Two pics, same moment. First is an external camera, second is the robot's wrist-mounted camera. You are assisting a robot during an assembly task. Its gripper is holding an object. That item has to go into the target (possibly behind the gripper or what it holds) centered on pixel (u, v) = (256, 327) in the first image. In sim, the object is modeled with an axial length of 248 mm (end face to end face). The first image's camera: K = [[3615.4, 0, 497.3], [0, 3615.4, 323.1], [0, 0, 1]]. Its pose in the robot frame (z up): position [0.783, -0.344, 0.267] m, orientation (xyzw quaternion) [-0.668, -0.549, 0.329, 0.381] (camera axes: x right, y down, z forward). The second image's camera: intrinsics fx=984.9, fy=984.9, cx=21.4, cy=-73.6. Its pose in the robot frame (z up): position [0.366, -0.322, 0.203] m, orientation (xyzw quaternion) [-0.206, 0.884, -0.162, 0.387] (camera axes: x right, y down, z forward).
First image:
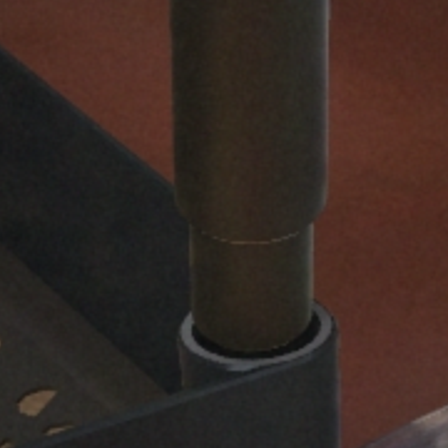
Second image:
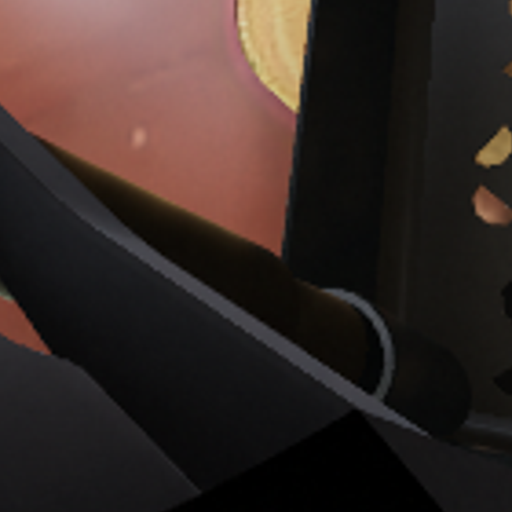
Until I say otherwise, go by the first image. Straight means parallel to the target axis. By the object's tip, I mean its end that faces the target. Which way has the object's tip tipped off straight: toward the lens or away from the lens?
Away from the lens, by 11°.
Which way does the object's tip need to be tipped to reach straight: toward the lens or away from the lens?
Toward the lens, by 11°.
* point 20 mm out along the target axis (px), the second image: (262, 327)
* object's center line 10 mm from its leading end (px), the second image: (279, 328)
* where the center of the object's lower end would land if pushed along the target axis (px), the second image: (330, 350)
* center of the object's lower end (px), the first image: (251, 315)
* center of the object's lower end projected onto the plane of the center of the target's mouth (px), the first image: (252, 329)
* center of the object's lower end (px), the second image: (325, 348)
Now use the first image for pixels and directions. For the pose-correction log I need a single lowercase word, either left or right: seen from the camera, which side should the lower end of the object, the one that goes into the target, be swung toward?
right
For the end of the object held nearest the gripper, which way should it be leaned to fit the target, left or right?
left
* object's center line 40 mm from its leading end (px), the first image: (249, 28)
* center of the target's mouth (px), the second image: (330, 354)
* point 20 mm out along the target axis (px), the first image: (246, 170)
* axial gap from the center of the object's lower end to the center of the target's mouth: 1.8 mm
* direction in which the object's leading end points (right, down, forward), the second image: [0.74, 0.47, 0.49]
